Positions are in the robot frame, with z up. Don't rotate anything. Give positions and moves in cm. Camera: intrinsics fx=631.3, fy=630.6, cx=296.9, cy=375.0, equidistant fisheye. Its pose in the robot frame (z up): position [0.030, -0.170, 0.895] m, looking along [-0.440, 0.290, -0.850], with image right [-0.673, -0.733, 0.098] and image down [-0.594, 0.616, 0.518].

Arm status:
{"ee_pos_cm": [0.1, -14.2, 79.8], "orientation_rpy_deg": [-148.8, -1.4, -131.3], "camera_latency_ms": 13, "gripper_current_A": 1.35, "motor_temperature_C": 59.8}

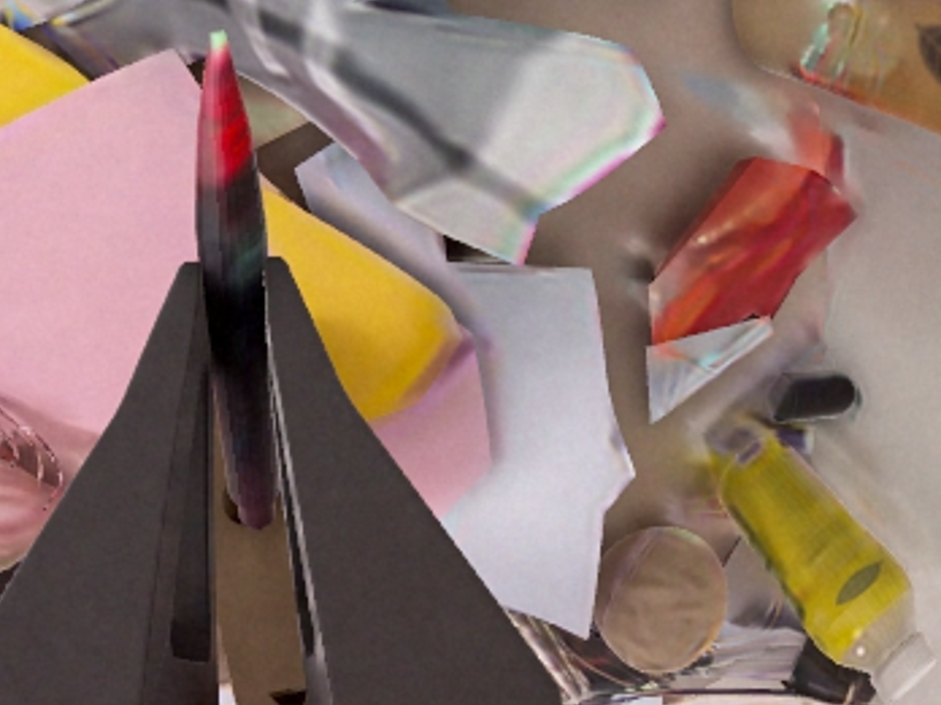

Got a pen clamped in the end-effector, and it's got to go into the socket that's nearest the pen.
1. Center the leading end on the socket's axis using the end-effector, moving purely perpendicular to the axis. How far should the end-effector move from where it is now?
[0.4, -0.1, -0.7]
